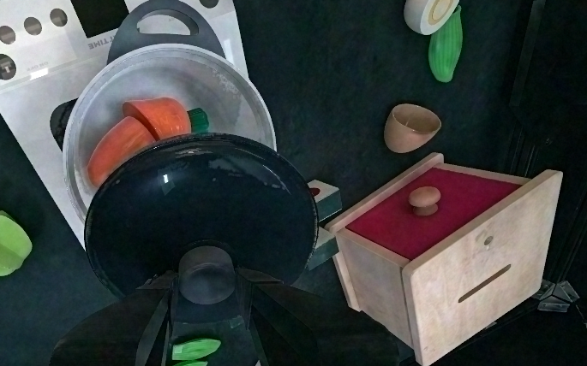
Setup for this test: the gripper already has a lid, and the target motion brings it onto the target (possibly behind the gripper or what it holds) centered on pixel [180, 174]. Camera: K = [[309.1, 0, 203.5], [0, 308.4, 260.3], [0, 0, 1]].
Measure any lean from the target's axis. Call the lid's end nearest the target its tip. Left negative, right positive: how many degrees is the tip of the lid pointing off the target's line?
13°
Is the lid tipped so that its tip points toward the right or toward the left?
Its tip points toward the right.
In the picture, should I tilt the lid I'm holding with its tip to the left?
Yes
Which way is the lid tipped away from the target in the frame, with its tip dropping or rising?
rising
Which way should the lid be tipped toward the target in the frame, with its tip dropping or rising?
dropping
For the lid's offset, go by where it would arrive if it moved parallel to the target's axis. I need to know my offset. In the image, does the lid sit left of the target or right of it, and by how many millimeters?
Right of it, 4.1 mm
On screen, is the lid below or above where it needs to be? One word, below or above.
below
